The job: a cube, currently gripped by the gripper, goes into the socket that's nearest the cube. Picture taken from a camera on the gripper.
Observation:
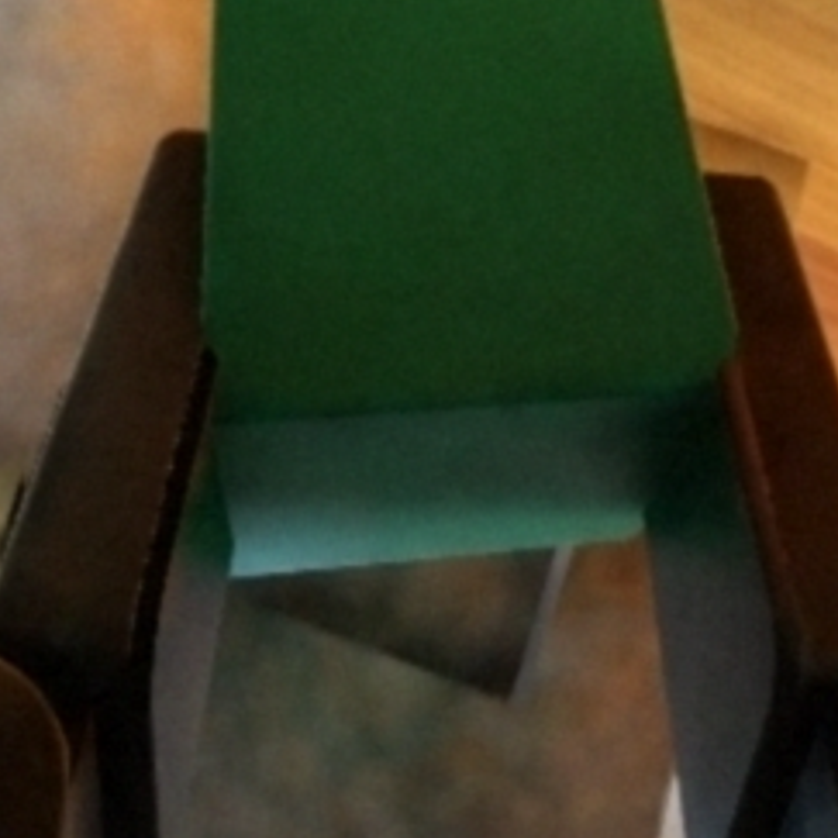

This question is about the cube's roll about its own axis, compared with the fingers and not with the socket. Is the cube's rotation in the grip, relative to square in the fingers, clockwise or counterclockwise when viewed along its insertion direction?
Counterclockwise
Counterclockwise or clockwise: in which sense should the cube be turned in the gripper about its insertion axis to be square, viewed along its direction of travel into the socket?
Clockwise
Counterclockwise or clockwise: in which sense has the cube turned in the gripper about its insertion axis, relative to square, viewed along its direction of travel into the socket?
Counterclockwise
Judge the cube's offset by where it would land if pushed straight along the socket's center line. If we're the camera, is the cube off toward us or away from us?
away from us
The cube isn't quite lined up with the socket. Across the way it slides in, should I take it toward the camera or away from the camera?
toward
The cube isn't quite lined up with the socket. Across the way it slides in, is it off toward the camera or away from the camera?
away
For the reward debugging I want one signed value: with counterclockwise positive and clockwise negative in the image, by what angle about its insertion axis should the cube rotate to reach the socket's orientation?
-25°
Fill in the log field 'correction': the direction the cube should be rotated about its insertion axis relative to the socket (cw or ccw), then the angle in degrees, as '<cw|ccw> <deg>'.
cw 25
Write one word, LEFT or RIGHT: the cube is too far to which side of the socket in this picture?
LEFT
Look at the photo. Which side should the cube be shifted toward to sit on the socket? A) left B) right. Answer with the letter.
B
